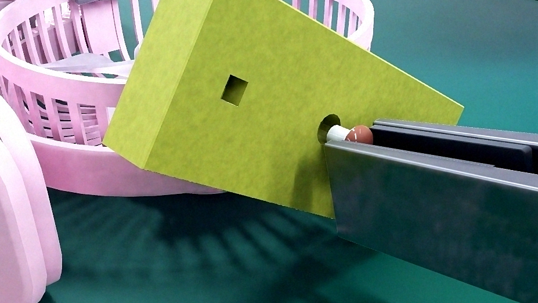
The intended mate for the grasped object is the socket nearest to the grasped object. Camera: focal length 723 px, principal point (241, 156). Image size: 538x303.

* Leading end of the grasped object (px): (334, 135)
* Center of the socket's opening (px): (329, 129)
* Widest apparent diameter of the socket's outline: 33 px
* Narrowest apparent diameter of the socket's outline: 21 px
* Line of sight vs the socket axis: 51 degrees
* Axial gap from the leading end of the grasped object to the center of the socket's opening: 1.8 mm
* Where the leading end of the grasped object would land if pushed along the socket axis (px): (329, 133)
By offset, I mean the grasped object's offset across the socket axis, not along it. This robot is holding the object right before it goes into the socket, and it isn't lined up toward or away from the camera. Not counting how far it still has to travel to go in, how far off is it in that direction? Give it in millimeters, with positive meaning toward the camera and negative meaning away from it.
-1.2 mm
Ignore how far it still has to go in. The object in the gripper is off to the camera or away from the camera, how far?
Away from the camera, 1.2 mm.
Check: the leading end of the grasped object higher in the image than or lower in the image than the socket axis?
Lower
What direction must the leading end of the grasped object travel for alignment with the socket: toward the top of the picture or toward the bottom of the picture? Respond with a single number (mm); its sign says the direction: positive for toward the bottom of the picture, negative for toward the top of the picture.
-1.0
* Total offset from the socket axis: 1.6 mm
